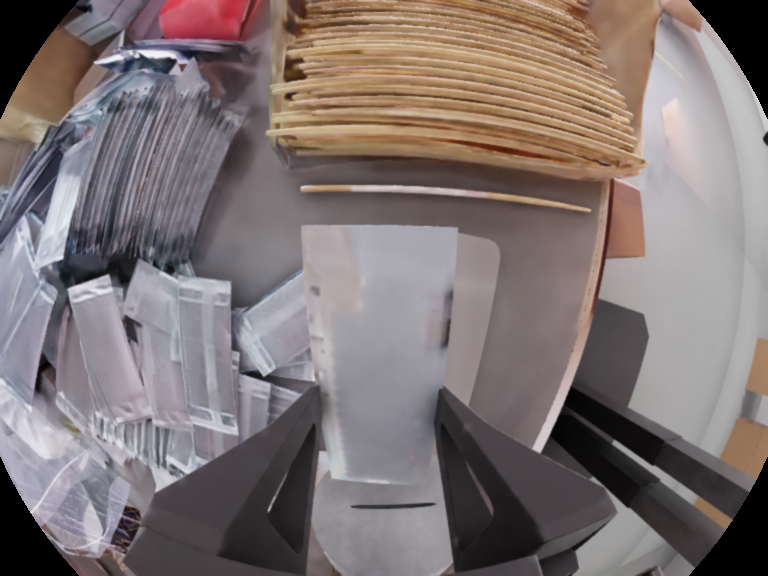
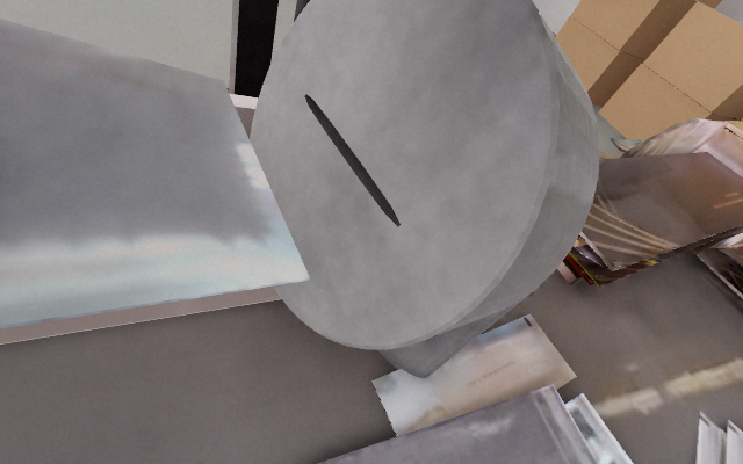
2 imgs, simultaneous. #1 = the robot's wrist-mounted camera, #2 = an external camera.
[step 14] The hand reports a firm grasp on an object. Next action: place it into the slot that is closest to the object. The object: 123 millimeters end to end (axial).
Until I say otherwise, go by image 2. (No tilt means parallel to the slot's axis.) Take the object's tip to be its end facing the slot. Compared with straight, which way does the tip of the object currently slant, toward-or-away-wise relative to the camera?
Toward the camera
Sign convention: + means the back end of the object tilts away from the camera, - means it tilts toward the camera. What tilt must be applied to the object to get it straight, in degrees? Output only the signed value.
-1.9
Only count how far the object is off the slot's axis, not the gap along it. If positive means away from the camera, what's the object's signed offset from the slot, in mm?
-6 mm
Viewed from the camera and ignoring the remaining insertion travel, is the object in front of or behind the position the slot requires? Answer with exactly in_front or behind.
in_front
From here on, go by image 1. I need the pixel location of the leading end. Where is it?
(378,482)
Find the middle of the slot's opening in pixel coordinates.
(393,506)
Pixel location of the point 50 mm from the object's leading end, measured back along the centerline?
(377,415)
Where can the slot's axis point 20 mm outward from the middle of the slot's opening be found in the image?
(395,491)
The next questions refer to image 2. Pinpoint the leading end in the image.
(260,166)
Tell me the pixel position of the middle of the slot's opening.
(346,152)
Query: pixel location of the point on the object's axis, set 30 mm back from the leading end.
(35,141)
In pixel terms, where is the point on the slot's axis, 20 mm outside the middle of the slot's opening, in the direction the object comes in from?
(276,133)
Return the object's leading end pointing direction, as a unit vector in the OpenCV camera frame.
[0.69, -0.03, 0.72]
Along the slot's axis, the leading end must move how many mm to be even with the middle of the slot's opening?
26 mm
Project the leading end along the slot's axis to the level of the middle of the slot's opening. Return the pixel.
(357,183)
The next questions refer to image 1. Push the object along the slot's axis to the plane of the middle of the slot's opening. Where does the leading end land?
(378,503)
